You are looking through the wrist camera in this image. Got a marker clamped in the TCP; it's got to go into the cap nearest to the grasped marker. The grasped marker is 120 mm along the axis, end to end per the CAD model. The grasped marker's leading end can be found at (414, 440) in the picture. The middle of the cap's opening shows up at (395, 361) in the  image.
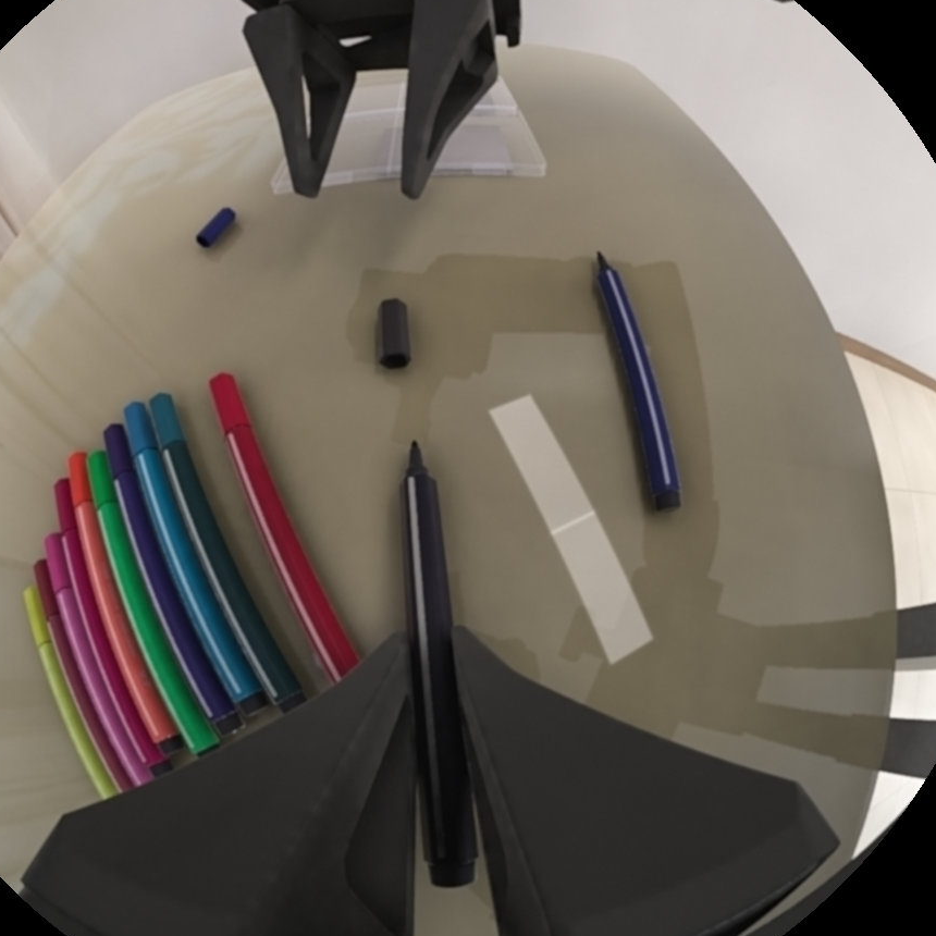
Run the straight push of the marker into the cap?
Not yet. Swing the marker's rear end 20.3° away from the camera, pivoting on its leading end. Shift the marker 4 mm left. Then slide it straight in.

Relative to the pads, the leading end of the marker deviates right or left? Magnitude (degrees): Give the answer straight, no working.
0.0°
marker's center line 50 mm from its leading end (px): (426, 588)
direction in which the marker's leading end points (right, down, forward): [-0.08, -0.75, 0.66]
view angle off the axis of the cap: 54.6°
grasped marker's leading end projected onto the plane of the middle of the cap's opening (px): (407, 359)
